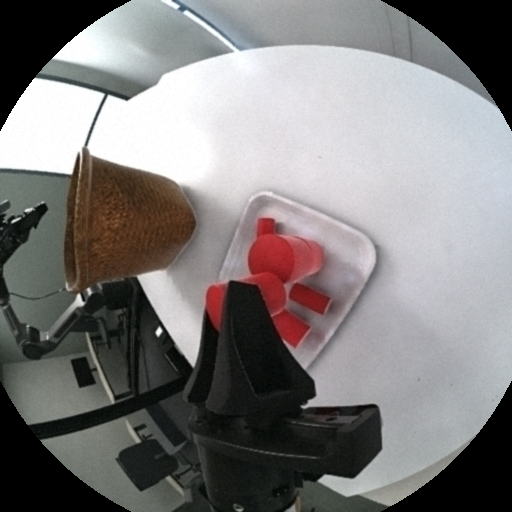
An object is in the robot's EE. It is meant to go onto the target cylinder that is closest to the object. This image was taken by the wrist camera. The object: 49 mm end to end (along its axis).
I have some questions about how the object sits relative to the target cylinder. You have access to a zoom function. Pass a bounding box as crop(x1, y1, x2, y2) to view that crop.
crop(140, 160, 350, 370)
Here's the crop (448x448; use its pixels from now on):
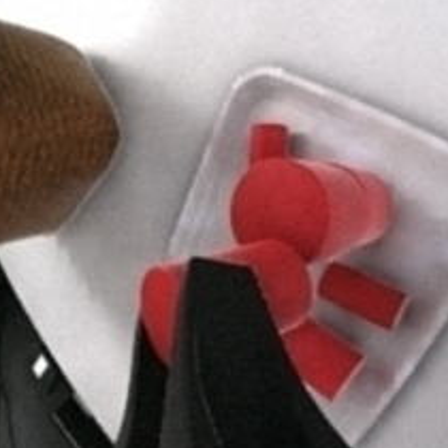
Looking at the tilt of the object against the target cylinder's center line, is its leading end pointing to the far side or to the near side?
Near side
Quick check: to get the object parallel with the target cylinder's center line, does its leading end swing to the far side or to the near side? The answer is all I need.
Far side
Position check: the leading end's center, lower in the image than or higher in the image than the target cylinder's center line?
Lower
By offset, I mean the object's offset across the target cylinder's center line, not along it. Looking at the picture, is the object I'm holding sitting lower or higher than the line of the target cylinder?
lower
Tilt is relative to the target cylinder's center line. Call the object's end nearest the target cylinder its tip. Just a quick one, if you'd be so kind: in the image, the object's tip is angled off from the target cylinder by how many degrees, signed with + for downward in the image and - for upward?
-3°
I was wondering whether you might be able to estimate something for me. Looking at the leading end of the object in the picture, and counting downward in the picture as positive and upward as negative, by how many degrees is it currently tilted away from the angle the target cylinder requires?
-3°
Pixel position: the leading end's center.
(277, 284)
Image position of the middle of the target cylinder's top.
(275, 215)
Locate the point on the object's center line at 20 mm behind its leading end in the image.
(237, 298)
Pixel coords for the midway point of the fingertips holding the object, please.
(195, 297)
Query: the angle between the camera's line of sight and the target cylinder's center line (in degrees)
30
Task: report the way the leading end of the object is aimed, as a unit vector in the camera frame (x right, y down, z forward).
[0.74, -0.12, 0.67]
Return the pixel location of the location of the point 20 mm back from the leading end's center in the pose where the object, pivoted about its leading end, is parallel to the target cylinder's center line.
(248, 294)
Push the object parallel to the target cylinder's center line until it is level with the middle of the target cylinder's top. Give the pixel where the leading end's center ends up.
(284, 281)
